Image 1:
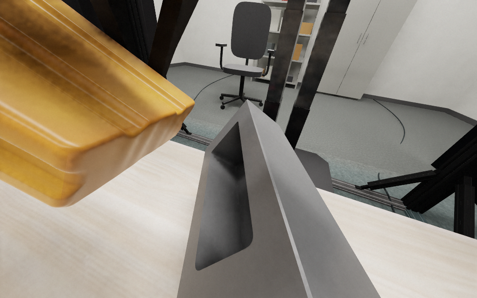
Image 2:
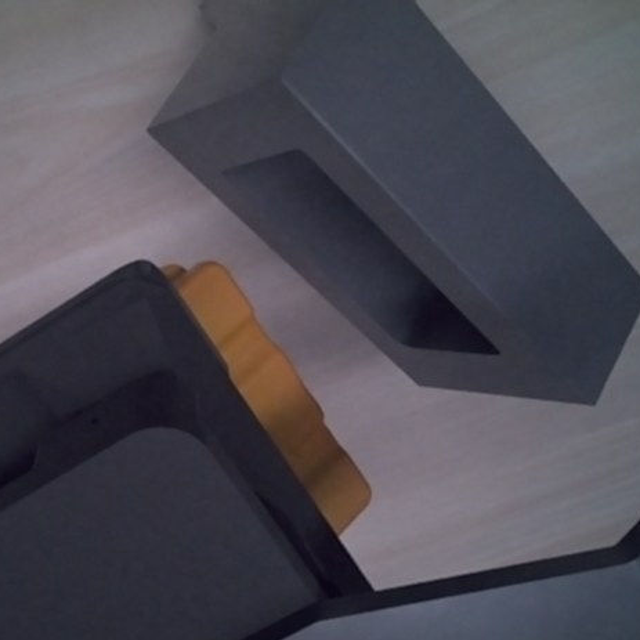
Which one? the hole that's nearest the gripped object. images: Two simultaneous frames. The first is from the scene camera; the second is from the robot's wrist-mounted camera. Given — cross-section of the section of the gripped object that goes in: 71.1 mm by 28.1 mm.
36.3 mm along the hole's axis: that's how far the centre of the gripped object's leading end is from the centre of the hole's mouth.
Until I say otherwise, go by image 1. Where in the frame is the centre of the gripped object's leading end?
[155, 139]
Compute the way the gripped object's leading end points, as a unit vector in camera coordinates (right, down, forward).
[0.80, 0.58, 0.16]
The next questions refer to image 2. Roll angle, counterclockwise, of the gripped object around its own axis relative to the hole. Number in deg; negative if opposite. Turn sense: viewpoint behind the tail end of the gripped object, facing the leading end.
1.3
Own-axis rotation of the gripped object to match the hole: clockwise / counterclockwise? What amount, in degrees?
Clockwise, 1.3°
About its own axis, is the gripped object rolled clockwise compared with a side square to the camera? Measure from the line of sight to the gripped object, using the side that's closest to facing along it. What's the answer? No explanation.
Yes
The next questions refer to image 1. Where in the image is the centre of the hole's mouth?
[222, 175]
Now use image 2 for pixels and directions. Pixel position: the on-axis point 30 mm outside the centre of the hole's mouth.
[301, 363]
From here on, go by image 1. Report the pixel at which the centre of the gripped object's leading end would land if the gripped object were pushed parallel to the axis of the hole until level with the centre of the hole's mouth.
[220, 172]
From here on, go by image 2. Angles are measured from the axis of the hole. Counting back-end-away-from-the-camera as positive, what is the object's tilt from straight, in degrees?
-5.7 degrees
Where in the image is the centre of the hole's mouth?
[360, 262]
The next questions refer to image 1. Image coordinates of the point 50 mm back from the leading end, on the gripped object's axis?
[46, 66]
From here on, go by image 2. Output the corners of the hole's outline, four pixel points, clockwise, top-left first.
[216, 170], [301, 147], [504, 356], [405, 349]
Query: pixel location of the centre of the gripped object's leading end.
[272, 375]
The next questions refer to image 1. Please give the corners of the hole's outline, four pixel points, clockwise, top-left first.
[238, 120], [254, 243], [193, 277], [210, 152]
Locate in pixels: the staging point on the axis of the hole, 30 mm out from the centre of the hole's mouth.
[167, 148]
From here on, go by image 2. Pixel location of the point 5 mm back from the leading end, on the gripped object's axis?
[258, 389]
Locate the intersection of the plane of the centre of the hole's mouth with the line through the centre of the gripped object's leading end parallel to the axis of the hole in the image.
[345, 253]
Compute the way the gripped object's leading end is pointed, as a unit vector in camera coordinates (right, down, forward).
[0.73, -0.62, 0.29]
